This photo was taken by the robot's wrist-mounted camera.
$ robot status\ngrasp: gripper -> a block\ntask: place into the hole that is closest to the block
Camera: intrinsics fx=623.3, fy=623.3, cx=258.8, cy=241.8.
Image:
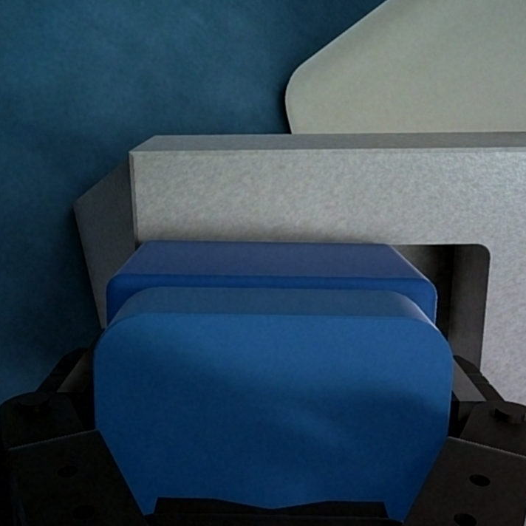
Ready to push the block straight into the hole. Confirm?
No. Swing the block's rear end 3.9° away from the viewer, pivoting on its leading end. Move the block 2.3 cm to the right and 0.7 cm away from the viewer. Then guide it straight in.
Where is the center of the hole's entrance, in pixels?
(353, 367)
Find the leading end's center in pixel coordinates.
(265, 363)
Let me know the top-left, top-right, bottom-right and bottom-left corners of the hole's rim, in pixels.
(223, 246), (491, 243), (470, 476), (229, 479)
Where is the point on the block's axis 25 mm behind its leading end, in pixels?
(267, 407)
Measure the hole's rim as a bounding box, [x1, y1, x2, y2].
[223, 243, 491, 479]
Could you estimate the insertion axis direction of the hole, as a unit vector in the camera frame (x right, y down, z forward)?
[0.00, -0.26, 0.97]
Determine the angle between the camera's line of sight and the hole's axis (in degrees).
27.8
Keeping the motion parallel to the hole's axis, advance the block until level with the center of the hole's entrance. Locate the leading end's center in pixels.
(265, 357)
